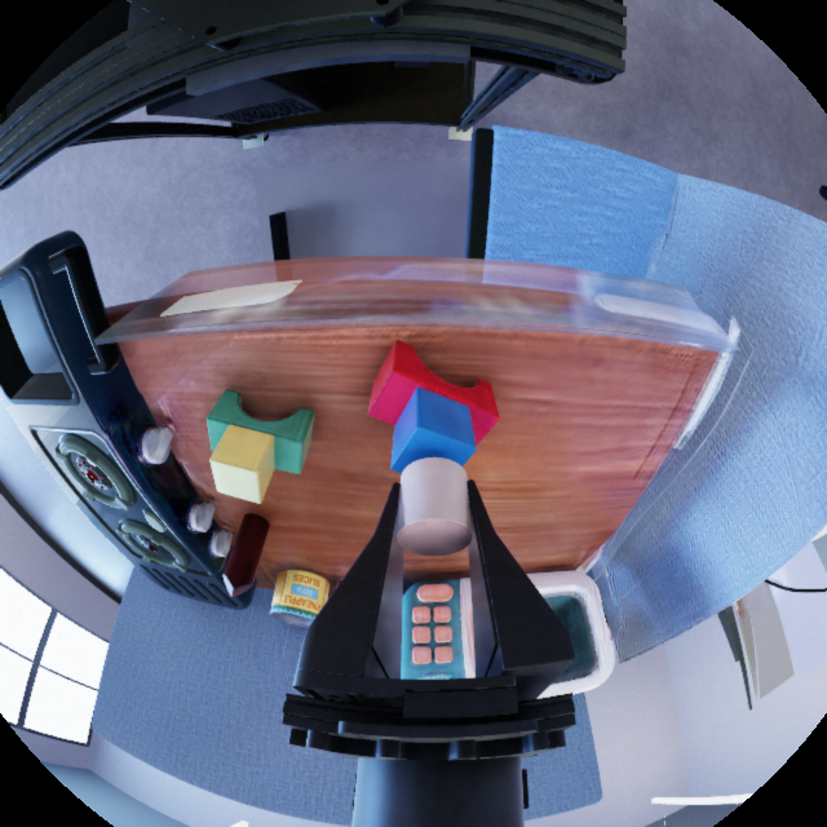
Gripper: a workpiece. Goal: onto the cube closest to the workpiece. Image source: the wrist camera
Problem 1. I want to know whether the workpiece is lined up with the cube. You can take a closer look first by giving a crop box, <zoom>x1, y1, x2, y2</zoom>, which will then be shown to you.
<zoom>340, 390, 550, 600</zoom>
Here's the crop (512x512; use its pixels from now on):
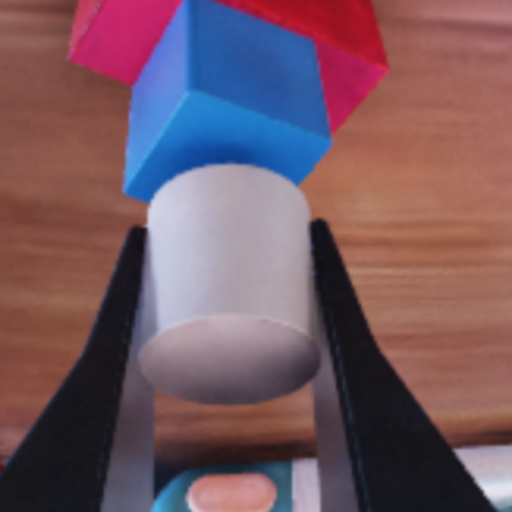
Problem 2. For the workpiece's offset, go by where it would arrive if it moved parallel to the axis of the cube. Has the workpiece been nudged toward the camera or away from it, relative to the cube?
Away from it
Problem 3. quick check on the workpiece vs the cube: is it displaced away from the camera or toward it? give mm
away from the camera, 3.2 mm
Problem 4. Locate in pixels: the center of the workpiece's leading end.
(229, 217)
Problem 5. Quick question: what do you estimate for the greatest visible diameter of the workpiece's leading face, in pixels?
161 px
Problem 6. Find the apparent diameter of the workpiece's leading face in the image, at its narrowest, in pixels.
102 px
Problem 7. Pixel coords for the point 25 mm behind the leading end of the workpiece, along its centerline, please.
(230, 339)
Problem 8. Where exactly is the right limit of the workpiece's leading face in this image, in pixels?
(309, 215)
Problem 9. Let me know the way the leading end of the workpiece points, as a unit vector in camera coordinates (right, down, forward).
[0.03, -0.64, 0.77]
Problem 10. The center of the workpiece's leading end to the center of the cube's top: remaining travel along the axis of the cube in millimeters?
8.5 mm
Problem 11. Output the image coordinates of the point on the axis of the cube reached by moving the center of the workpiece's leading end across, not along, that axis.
(226, 205)
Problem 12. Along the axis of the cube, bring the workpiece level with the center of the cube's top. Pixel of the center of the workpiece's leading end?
(228, 181)
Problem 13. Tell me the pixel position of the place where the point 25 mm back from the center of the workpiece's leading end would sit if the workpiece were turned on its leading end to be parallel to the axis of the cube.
(232, 338)
